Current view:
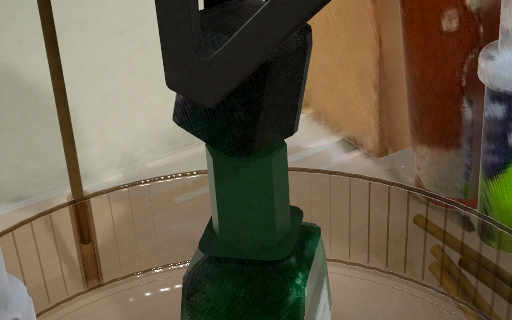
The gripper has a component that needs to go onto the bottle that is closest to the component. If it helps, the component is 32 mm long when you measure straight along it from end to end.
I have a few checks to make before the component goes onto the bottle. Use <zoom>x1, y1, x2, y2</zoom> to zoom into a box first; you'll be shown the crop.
<zoom>120, 20, 330, 230</zoom>
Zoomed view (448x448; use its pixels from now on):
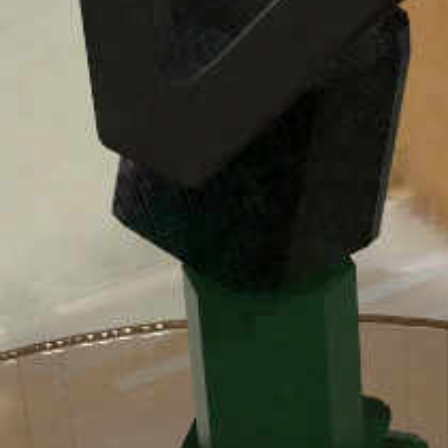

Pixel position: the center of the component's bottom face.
(246, 219)

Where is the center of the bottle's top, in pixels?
(268, 264)

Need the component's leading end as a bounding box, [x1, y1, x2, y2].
[92, 143, 396, 304]

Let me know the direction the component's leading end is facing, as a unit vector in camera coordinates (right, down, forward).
[-0.15, 0.83, 0.54]

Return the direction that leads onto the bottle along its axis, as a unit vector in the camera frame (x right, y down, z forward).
[0.06, 0.86, 0.50]

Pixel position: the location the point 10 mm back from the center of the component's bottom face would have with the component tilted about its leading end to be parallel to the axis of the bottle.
(241, 153)

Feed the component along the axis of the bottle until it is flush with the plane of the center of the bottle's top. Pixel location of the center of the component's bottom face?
(249, 261)

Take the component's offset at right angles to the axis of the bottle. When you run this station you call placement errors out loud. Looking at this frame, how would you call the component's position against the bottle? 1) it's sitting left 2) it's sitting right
1

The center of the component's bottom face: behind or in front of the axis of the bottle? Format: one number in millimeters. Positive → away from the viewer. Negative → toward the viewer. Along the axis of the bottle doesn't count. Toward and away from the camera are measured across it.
1

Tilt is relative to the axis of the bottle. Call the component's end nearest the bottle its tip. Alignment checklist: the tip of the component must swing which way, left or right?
right

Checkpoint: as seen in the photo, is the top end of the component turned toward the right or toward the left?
right

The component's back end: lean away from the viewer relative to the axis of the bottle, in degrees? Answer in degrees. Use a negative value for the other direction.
-3.6

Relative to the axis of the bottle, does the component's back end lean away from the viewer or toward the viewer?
Toward

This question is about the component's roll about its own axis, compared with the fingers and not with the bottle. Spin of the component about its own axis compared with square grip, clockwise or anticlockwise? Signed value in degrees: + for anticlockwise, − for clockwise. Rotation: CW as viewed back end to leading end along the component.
-23.3
